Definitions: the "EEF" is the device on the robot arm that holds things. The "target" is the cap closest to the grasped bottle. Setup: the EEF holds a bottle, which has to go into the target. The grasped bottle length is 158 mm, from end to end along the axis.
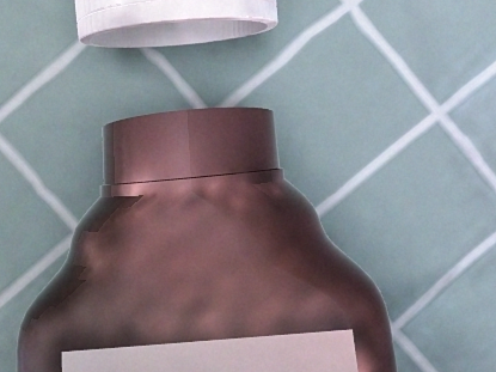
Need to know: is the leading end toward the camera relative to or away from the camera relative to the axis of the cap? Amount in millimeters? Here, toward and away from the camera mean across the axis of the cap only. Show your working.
Leading end at (188, 122), cap at (179, 35)
Gap along the axis ≈ 18.5 mm
Pushed straight in, it lands at (180, 35)
Its miss has a component of 0.1 px away from the camera
Scale that way ≈ 0.56 px/mm
Offset = 0.1 / 0.56 = 0.2 mm
=> away, 0.2 mm
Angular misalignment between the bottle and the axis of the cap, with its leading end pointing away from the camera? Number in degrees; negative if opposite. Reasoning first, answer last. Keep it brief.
Leading end at (188, 122)
30 mm back along its center line: (201, 269)
If it were straight, that would be at (199, 256)
The difference has a component of 16.7 px toward the camera
At about 2.33 px/mm, that's 16.7 / 2.33 = 7.2 mm
Its rear end leans asin(7.2 / 30) = 14° that way, so its leading end points away from the camera
=> 14
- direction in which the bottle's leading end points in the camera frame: [-0.09, -0.98, 0.17]
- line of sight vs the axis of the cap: 83 degrees
